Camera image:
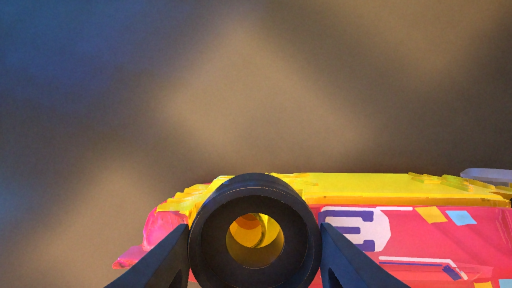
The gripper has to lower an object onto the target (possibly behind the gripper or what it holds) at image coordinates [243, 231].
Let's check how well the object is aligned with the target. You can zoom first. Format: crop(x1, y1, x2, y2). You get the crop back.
crop(140, 98, 330, 288)
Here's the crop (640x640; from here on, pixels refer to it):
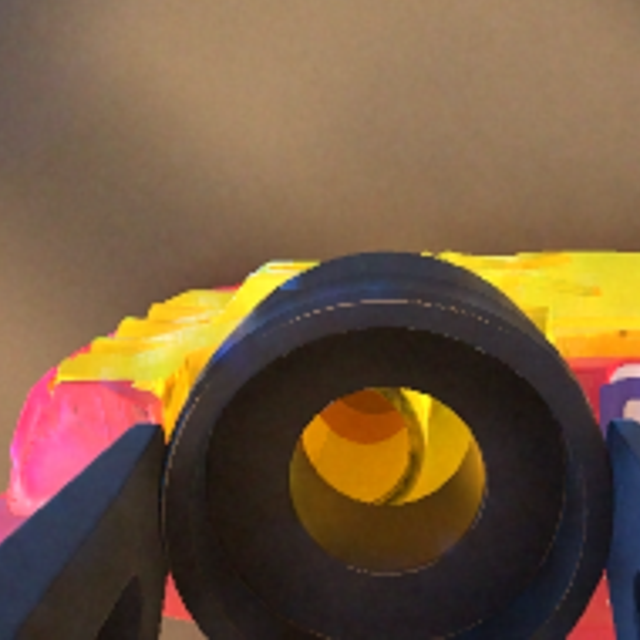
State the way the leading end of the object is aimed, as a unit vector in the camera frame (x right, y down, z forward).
[-0.01, -0.15, 0.99]
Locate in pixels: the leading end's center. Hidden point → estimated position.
(386, 422)
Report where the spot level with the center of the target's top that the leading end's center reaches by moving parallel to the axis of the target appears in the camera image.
(388, 412)
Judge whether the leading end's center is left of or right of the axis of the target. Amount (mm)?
3.9 mm right
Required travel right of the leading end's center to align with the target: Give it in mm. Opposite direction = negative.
-3.9
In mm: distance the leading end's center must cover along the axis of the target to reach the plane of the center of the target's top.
4.3 mm
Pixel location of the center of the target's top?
(348, 448)
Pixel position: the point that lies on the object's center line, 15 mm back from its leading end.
(386, 480)
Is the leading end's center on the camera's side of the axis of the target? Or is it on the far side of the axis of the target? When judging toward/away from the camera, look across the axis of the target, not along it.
camera's side
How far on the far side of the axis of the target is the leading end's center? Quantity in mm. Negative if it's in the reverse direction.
-5.9
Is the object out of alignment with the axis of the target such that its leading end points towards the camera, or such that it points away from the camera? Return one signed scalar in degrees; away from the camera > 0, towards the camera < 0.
-6
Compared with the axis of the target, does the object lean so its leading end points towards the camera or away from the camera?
towards
